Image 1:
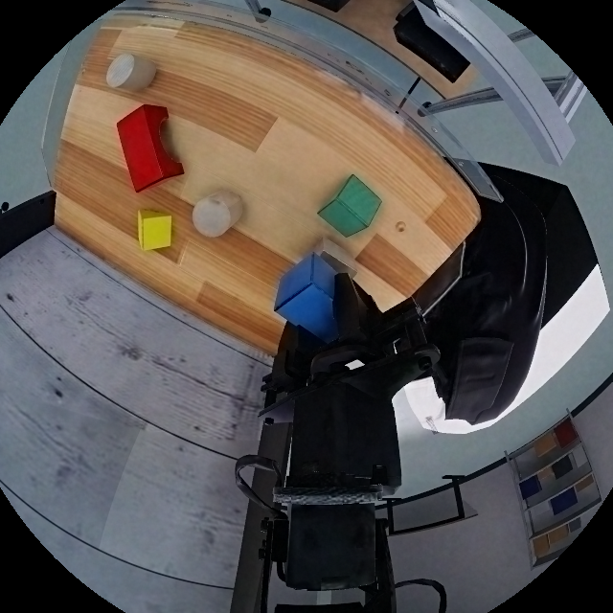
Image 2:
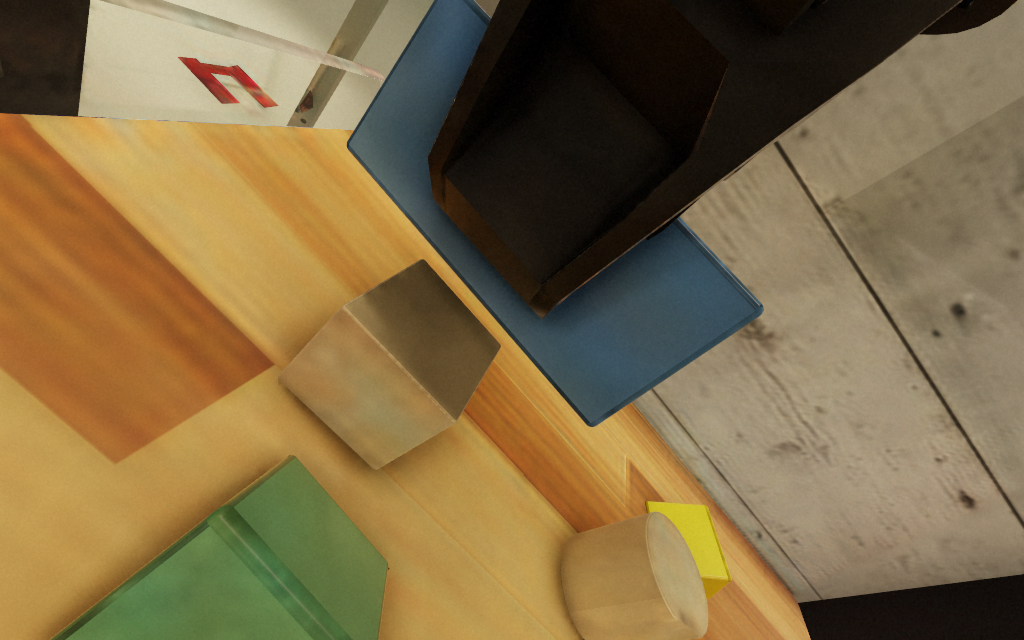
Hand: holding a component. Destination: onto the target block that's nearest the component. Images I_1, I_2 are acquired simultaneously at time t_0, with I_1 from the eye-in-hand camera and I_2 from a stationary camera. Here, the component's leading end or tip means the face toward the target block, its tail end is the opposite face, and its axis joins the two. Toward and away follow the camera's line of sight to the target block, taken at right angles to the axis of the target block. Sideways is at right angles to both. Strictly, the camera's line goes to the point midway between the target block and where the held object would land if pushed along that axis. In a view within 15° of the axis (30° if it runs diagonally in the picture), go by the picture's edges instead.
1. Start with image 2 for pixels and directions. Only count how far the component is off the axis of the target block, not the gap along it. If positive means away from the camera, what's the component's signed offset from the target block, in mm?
+1.2 mm
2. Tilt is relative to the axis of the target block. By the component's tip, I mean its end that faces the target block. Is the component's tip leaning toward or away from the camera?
It's leaning toward the camera.
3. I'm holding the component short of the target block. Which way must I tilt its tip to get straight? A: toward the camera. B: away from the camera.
B
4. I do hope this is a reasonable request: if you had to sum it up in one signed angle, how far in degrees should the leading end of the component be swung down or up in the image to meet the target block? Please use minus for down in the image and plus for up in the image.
+6°
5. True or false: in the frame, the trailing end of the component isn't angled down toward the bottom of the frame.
True
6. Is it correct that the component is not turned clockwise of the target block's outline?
No
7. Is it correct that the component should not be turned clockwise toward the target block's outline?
Yes
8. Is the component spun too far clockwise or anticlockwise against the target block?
clockwise
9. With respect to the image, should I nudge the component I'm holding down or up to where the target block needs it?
down
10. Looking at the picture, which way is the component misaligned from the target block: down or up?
Up
